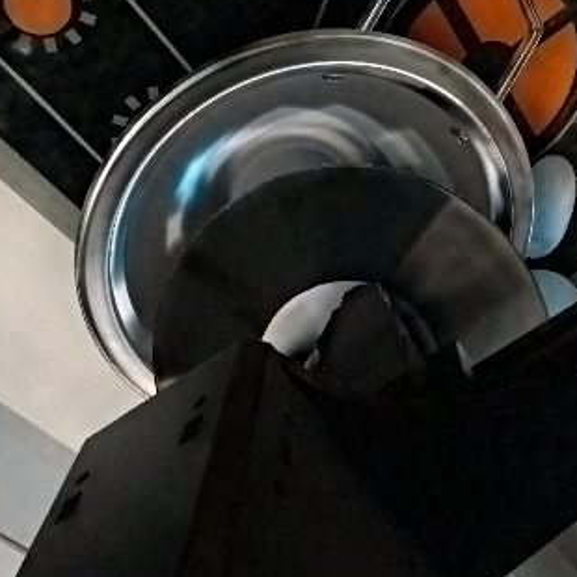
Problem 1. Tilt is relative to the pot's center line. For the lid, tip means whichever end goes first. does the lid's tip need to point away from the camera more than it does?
no

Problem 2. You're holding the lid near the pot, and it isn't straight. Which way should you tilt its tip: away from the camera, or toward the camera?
toward

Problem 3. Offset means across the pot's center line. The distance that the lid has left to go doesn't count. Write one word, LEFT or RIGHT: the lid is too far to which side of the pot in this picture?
LEFT

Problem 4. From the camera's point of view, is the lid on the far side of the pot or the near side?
The far side

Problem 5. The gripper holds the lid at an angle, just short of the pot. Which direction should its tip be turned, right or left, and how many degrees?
Left, 14 degrees
